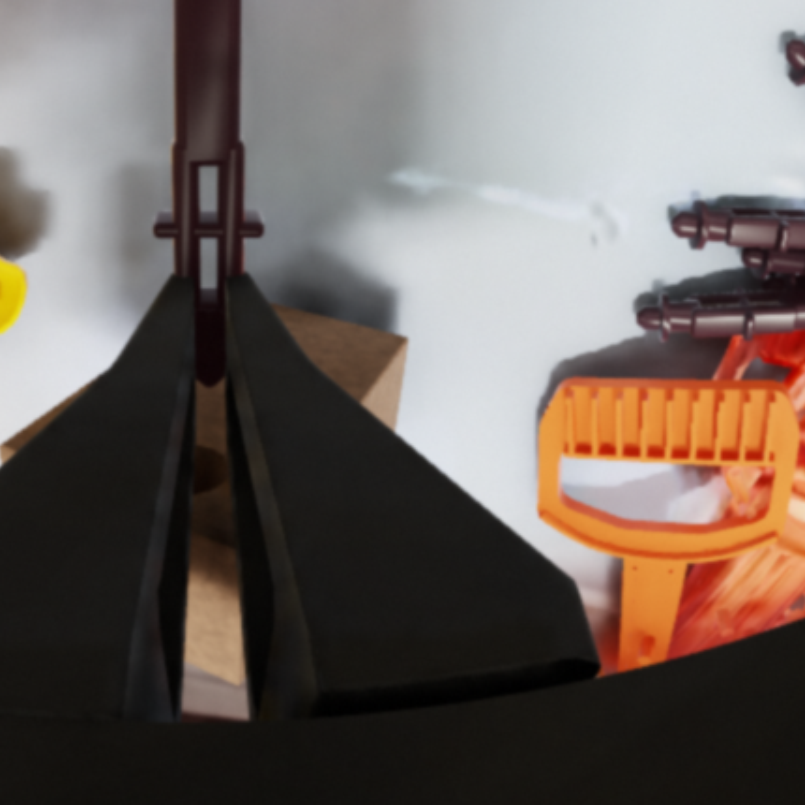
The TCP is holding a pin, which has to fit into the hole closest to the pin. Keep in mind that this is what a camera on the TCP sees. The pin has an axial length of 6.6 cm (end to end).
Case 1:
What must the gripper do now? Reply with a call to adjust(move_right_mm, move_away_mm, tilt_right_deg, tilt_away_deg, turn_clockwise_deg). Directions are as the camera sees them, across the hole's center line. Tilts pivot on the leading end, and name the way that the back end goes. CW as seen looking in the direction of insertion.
adjust(-2.9, -2.7, 1, 0, 0)
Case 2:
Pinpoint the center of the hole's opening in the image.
(191, 468)
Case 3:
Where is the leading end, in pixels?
(209, 383)
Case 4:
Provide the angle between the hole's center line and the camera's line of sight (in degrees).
51
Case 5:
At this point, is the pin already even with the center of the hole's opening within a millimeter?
no
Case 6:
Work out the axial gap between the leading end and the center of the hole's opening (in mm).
15
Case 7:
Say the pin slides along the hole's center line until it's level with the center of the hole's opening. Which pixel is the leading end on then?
(209, 458)
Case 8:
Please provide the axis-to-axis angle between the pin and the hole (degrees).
1
